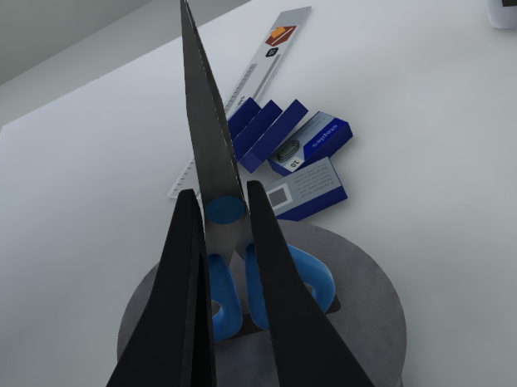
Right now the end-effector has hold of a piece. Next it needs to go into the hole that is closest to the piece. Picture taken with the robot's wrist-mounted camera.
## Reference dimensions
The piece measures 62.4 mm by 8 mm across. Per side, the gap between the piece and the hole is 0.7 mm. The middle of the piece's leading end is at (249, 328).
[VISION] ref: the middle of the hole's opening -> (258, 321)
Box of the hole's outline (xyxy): [175, 293, 340, 350]
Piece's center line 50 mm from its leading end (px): (234, 254)
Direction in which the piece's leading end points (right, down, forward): [0.08, 0.57, 0.81]
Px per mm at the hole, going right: 2.6
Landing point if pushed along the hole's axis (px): (250, 330)
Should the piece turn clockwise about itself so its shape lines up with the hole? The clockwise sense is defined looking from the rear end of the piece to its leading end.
No
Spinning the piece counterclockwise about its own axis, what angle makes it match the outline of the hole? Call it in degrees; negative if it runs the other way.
5
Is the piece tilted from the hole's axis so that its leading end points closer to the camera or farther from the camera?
Farther
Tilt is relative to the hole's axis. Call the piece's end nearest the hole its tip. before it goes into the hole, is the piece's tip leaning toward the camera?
no
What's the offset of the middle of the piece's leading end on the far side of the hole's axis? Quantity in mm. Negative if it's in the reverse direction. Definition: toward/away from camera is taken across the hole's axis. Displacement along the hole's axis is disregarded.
-3.4
